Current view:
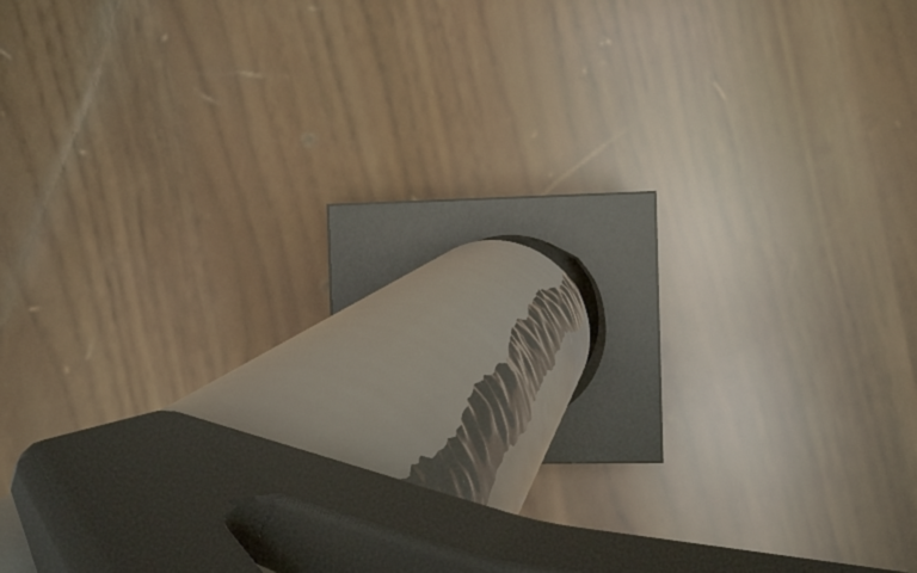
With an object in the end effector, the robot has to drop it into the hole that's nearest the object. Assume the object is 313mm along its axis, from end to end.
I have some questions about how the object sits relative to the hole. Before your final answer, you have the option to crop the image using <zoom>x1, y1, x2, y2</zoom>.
<zoom>300, 133, 740, 573</zoom>
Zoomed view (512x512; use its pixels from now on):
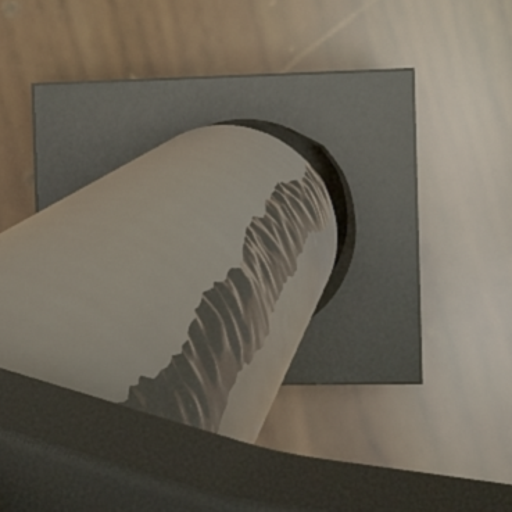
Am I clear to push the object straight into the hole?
Not yet. Swing the object's tail end 9 deg right and 10 deg up in the image, pivoting on its leading end. Shift the object 3.1 mm right. Then push it straight in.
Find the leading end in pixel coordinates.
(226,233)
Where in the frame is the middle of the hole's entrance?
(243,229)
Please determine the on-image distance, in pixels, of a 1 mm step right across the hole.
4.7
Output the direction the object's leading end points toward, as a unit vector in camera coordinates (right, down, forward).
[0.27, -0.19, 0.95]
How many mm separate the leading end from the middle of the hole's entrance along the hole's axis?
Unclear when looking along the axis: roughly 2 to 24 mm. A side view would help.
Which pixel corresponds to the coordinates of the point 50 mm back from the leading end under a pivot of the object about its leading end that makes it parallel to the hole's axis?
(205,258)
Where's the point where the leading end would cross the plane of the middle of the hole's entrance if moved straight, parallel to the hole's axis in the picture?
(228,230)
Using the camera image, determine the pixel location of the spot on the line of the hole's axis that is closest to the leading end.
(241,232)
